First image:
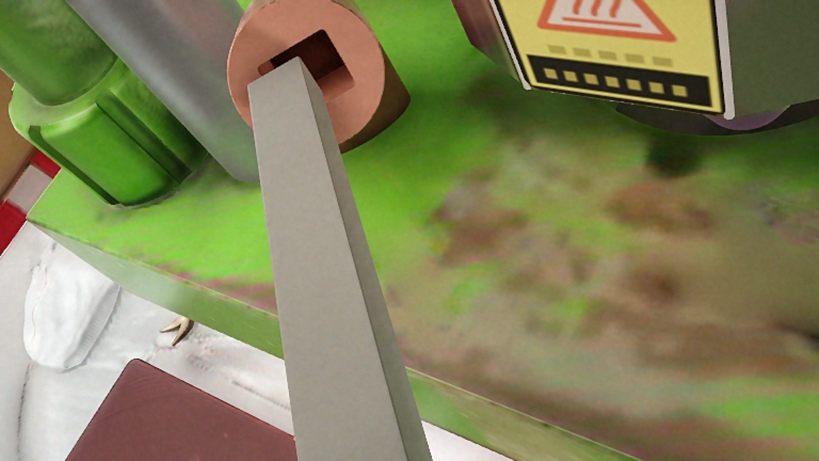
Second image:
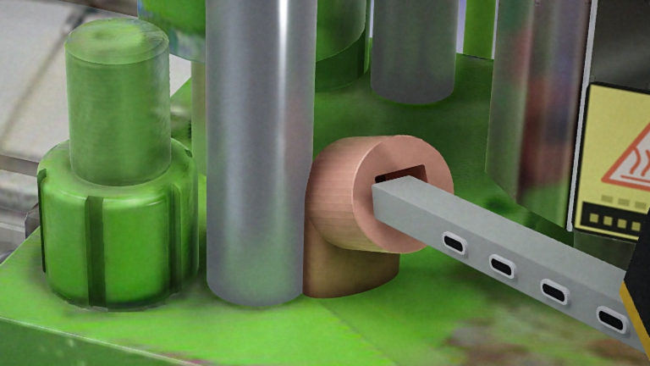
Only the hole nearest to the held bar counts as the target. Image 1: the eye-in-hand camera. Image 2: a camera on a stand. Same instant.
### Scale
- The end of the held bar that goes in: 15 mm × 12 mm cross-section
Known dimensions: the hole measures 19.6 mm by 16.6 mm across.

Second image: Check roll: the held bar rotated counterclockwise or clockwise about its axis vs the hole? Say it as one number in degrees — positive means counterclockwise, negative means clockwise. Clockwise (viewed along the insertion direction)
0
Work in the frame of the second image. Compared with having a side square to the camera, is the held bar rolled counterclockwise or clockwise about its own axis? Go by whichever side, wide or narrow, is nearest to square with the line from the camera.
counterclockwise
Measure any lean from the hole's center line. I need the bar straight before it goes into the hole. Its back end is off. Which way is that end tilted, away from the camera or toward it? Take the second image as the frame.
Away from the camera.
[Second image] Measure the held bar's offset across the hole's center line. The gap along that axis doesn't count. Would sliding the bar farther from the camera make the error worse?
No
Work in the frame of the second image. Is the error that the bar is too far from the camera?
No
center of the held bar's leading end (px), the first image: (285, 88)
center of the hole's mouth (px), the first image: (307, 76)
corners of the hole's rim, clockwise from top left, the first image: (255, 67), (323, 27), (357, 85), (291, 123)
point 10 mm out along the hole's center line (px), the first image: (307, 86)
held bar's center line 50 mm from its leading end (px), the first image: (309, 198)
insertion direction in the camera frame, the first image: [-0.13, -0.41, 0.90]
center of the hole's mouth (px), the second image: (404, 194)
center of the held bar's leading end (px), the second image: (391, 196)
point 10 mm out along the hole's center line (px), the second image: (419, 194)
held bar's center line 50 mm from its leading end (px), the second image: (474, 235)
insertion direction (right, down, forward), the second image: [-0.46, -0.01, 0.89]
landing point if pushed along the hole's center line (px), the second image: (388, 196)
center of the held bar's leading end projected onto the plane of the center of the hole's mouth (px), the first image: (285, 86)
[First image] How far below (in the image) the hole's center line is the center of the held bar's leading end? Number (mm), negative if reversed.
2.3
